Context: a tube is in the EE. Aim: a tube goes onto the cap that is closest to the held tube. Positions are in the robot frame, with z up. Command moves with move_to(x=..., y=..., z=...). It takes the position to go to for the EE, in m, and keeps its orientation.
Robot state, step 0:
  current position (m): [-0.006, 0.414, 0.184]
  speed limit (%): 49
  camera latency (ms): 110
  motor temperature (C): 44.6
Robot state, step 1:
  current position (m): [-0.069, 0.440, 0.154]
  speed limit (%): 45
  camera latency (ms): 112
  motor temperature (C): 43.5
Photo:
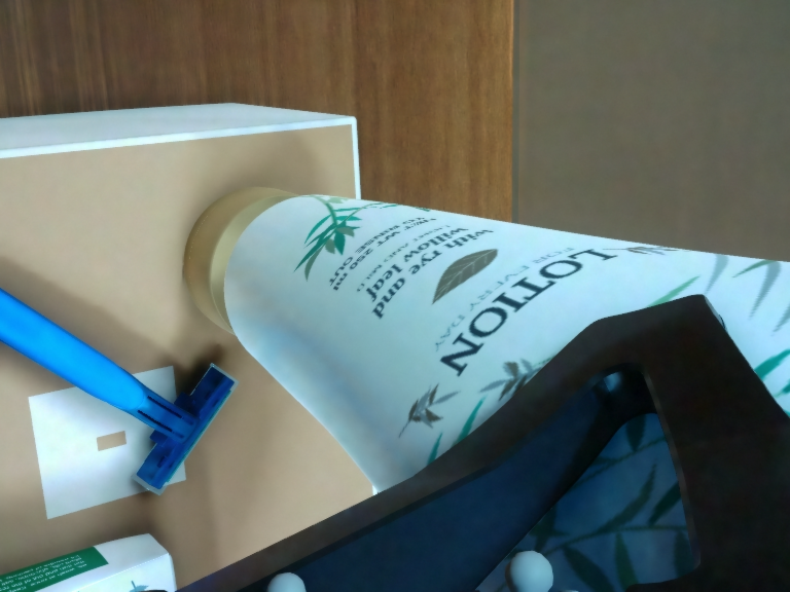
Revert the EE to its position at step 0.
move_to(x=-0.006, y=0.414, z=0.184)

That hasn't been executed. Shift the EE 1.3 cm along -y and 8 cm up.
move_to(x=-0.069, y=0.427, z=0.234)

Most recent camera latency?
112 ms
